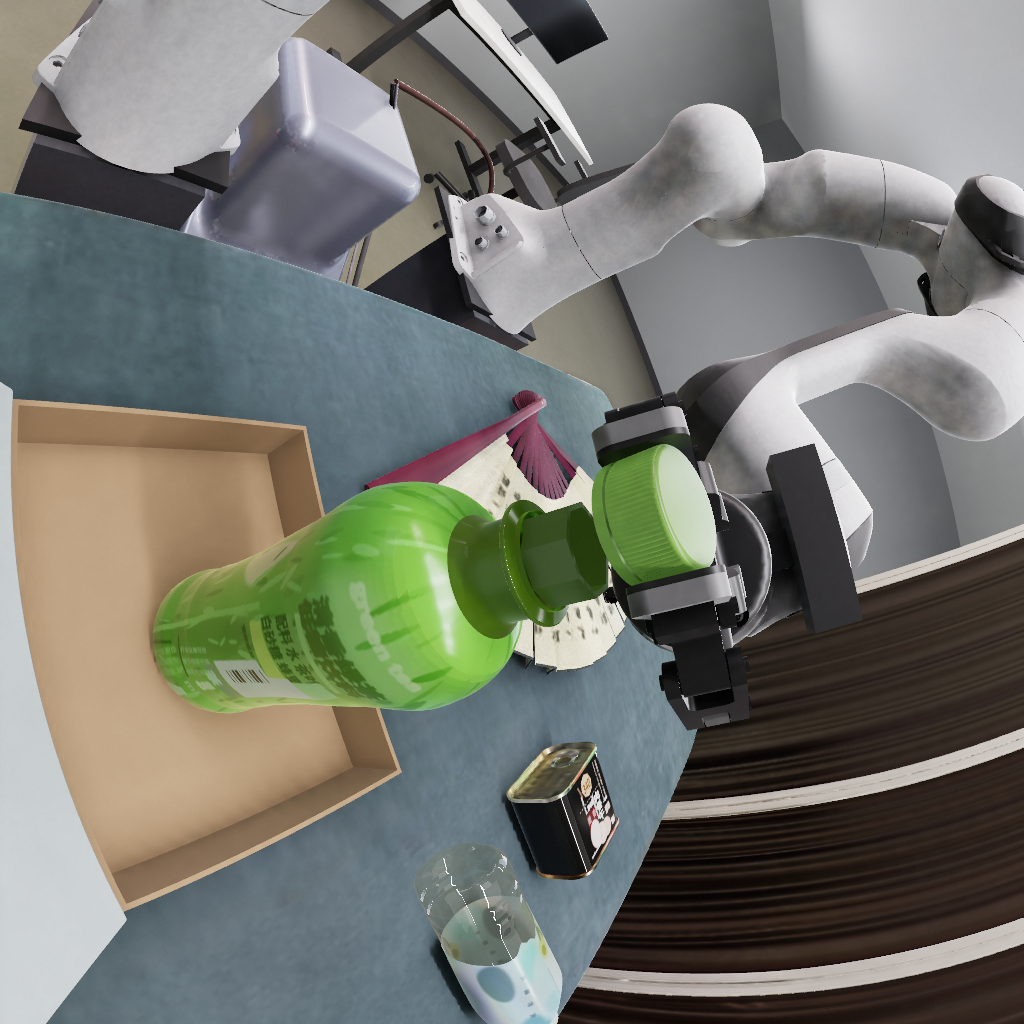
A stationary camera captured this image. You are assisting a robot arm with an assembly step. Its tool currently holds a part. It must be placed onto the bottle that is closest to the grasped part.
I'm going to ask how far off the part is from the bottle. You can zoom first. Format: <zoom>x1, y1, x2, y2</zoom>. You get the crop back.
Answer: <zoom>480, 430, 740, 690</zoom>
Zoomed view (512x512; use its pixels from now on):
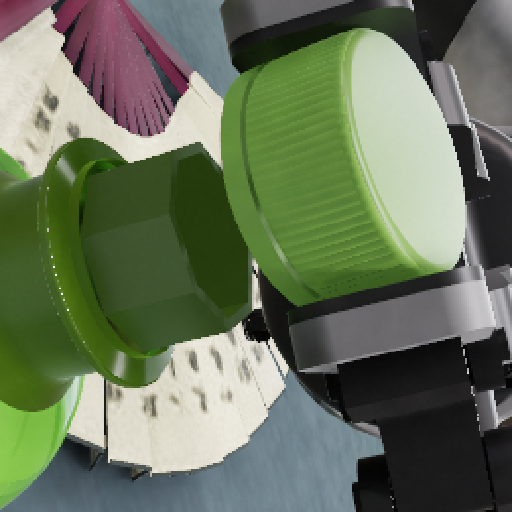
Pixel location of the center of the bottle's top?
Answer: (215, 233)
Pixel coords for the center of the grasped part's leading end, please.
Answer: (295, 189)
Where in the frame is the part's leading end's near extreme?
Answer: (230, 207)
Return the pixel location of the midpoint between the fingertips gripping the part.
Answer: (356, 164)
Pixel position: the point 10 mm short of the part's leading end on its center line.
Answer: (367, 163)
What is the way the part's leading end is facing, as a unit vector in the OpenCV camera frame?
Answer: [-0.70, 0.30, 0.64]
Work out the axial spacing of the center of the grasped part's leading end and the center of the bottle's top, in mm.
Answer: 12 mm
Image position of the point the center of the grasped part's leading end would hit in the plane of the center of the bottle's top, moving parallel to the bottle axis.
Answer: (204, 215)
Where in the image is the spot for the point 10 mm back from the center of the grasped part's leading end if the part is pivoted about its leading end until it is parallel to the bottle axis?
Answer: (374, 165)
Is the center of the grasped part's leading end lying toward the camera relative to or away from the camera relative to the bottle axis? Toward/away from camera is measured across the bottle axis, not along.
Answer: toward
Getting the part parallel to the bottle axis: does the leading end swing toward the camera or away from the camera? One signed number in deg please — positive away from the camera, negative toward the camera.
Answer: -12
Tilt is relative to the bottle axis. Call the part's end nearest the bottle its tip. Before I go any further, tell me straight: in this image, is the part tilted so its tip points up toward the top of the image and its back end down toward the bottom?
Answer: No
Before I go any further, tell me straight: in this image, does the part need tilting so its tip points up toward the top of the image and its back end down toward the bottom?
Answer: Yes
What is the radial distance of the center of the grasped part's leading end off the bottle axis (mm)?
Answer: 3 mm
